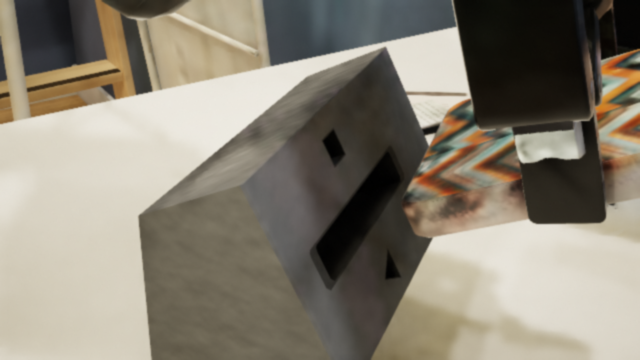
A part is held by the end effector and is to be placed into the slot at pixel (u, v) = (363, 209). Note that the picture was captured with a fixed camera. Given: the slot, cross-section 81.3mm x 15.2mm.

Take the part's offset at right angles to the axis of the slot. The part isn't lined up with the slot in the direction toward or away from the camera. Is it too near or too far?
Too far

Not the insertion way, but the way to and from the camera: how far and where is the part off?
6.6 mm too far from the camera

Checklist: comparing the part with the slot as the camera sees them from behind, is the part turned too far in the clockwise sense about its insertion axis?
No

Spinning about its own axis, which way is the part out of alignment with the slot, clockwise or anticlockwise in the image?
It's out anticlockwise.

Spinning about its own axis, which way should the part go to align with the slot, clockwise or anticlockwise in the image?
It should go clockwise.

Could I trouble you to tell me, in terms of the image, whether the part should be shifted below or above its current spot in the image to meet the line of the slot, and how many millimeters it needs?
Below, 9.5 mm

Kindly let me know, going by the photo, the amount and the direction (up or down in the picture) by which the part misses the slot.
Up, 9.5 mm

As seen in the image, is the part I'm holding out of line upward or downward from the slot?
upward
